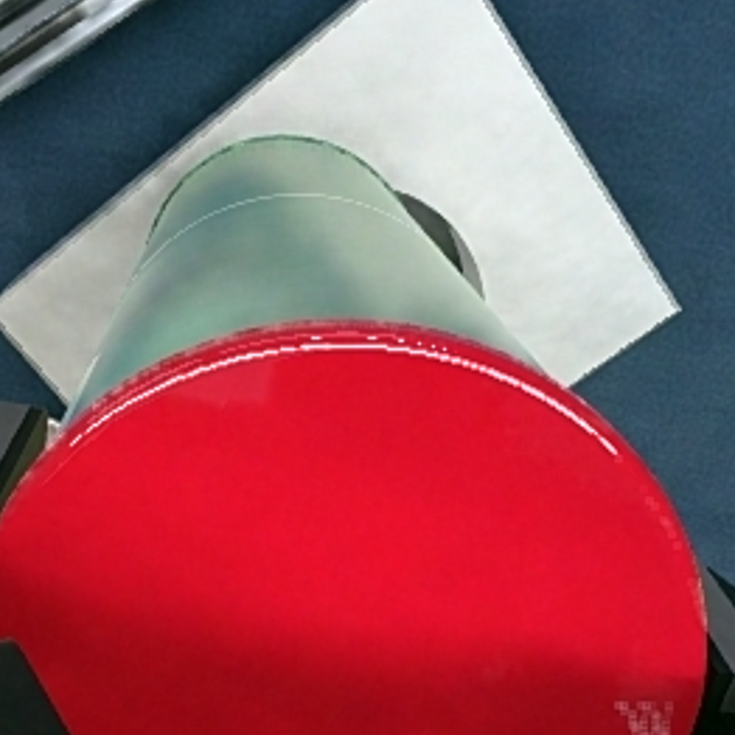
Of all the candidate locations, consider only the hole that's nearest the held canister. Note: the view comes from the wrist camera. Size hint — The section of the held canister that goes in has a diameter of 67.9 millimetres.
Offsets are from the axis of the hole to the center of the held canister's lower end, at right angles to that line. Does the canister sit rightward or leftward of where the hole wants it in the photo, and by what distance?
Leftward, 19.6 mm

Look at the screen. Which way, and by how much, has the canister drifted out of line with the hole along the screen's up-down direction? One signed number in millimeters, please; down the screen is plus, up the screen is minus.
-13.8 mm
